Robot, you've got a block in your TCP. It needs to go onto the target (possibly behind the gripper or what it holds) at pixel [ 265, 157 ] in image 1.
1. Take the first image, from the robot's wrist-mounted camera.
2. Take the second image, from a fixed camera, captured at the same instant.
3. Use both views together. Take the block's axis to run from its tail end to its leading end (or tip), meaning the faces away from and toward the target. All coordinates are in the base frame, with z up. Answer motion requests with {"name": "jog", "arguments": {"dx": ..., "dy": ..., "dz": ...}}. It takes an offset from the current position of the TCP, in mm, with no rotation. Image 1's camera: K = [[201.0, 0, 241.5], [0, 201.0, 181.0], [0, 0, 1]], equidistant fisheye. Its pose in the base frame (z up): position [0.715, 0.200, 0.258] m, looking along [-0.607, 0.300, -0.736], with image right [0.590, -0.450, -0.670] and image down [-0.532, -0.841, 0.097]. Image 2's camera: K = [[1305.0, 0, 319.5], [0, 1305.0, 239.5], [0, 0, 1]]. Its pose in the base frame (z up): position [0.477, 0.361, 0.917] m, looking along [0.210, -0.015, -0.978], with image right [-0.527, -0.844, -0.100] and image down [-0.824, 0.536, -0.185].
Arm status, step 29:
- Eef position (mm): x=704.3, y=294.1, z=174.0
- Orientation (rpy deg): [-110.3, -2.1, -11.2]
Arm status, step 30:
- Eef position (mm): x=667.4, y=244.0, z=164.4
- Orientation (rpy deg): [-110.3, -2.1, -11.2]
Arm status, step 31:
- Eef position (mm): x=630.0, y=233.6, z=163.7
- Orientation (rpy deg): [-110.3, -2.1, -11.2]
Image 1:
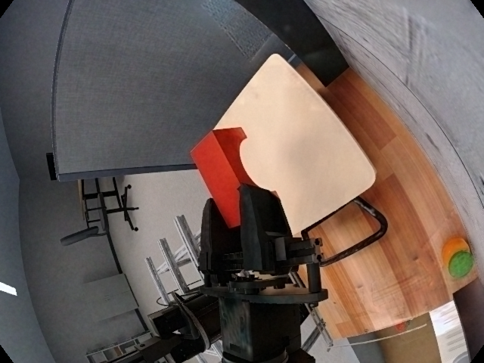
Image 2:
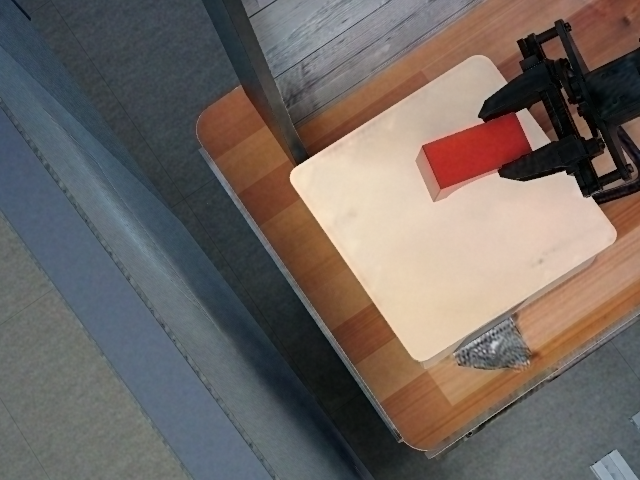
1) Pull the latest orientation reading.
[-110.3, -2.1, -11.2]
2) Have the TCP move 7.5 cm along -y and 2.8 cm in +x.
{"name": "jog", "arguments": {"dx": 28.0, "dy": -75.0, "dz": 0.0}}
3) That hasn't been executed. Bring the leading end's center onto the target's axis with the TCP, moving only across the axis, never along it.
{"name": "jog", "arguments": {"dx": -6.4, "dy": 17.9, "dz": 0.0}}
